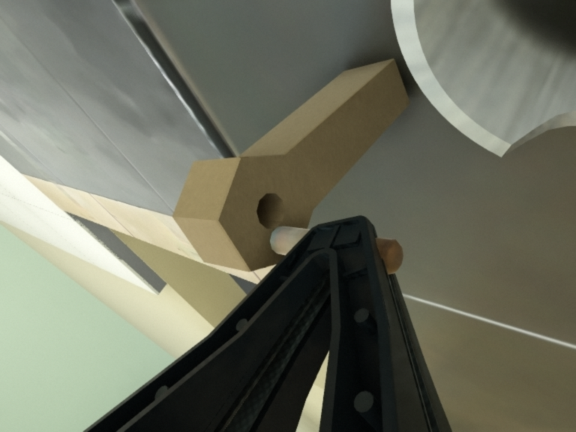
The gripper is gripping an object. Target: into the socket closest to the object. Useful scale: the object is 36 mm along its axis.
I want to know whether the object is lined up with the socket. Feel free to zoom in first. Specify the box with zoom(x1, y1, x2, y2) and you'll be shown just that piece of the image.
zoom(220, 170, 350, 300)
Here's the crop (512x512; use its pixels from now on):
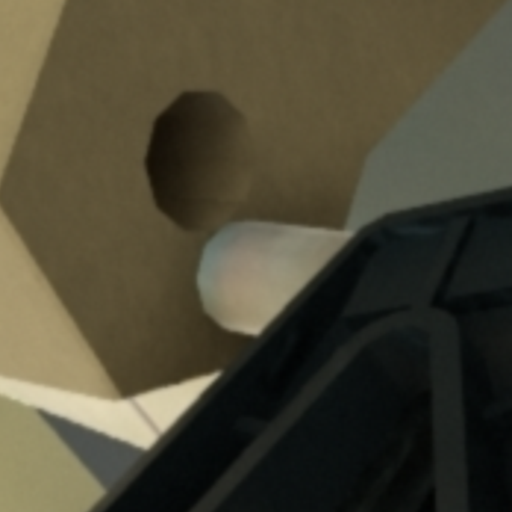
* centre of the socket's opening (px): (201, 161)
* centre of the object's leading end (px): (232, 273)
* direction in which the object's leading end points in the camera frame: [-0.66, -0.06, 0.75]

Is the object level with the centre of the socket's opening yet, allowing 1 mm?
yes
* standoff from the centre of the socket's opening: 1 mm
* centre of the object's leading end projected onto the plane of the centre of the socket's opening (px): (227, 273)

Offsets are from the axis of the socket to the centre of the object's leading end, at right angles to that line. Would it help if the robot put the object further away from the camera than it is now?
No

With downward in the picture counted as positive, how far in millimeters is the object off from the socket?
+7 mm
